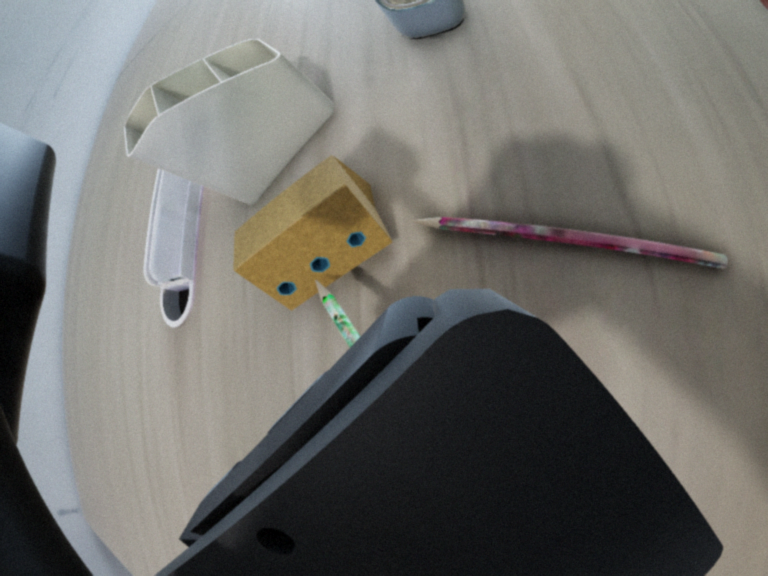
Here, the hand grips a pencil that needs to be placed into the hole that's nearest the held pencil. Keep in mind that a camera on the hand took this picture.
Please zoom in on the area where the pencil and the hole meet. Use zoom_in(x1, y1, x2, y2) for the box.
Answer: zoom_in(260, 250, 360, 350)
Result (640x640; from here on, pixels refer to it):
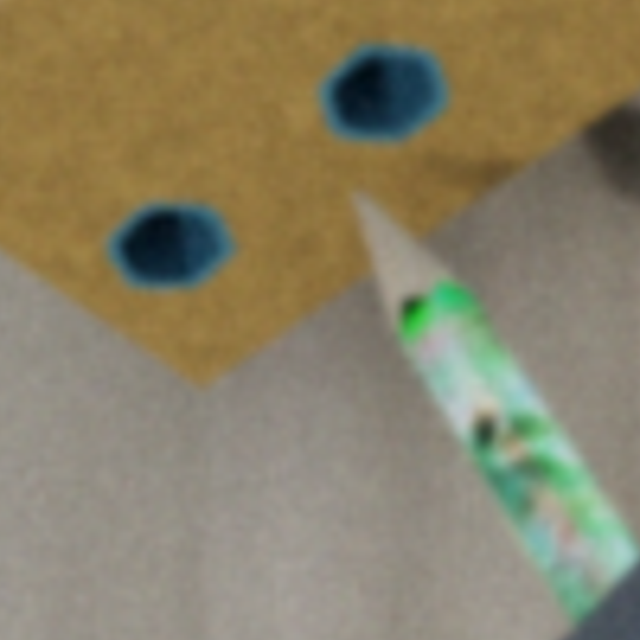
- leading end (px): (358, 195)
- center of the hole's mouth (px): (384, 94)
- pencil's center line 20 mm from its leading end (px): (442, 330)
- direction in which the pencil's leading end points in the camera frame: [-0.48, -0.56, 0.68]
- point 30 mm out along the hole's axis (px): (449, 343)
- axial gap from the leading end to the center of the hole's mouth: 7.0 mm
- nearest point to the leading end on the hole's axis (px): (397, 147)
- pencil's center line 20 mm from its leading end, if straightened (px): (399, 364)
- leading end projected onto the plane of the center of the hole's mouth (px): (346, 141)
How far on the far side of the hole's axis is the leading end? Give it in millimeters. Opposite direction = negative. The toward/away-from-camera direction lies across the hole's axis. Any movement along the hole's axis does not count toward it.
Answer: 4.4
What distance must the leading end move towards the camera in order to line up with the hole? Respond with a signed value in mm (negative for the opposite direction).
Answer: 4.4
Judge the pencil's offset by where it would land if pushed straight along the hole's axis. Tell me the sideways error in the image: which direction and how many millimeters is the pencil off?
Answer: Left, 4.2 mm
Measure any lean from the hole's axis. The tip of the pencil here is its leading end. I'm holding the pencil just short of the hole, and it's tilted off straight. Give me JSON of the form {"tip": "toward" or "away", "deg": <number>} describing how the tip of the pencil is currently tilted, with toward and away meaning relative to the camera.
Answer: {"tip": "away", "deg": 6.2}
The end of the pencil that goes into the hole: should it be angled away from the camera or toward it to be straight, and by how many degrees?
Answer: Toward the camera, 6.2°
